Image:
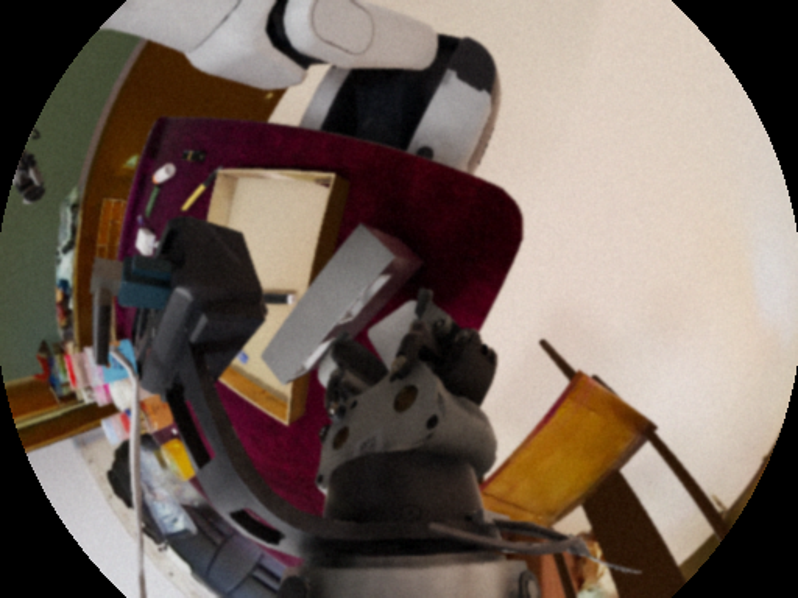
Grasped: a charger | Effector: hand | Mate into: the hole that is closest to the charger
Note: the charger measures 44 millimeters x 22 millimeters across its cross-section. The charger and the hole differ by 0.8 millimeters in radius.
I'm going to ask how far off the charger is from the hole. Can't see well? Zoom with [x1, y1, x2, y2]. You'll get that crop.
[310, 230, 470, 390]
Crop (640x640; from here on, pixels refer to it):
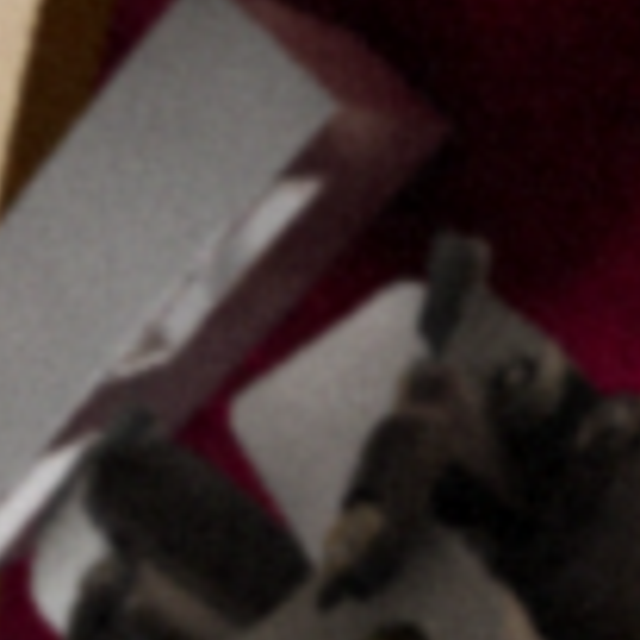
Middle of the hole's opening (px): (217, 278)
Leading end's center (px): (329, 350)
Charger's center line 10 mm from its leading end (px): (358, 393)
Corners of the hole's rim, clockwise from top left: (269, 195), (311, 193), (173, 349), (121, 366)
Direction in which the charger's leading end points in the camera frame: [-0.53, -0.78, 0.33]
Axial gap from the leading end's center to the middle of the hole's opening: 26 mm
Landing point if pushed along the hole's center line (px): (236, 252)
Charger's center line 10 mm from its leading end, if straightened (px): (366, 388)
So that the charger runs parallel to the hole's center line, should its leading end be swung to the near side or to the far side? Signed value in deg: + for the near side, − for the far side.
10
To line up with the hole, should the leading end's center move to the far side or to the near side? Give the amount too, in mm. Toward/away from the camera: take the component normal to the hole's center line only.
Hard to tell from this view: probably between 8 mm to the near side and 14 mm to the far side. I'd look again from closer, or from another side.
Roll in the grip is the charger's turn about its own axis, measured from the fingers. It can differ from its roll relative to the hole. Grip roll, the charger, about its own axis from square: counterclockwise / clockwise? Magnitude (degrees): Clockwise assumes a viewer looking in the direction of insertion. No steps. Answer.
16° clockwise
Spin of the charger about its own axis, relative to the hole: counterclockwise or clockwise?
Clockwise
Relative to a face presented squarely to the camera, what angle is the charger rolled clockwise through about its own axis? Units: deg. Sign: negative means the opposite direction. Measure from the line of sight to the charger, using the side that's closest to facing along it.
-5
